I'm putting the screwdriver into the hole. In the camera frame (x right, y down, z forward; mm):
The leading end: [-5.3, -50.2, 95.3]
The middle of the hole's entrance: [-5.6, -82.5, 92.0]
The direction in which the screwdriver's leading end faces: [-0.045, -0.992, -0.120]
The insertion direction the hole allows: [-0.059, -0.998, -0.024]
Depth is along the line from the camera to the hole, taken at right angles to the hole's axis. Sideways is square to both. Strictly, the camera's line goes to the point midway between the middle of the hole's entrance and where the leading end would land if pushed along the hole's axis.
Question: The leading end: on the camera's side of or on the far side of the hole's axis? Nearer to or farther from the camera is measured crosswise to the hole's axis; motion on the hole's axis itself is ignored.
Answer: Far side
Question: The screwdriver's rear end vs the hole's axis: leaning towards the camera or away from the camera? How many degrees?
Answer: 6 deg away
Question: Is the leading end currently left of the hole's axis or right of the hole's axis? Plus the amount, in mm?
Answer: 2 mm left
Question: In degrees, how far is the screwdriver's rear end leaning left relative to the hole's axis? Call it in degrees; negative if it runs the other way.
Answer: 1
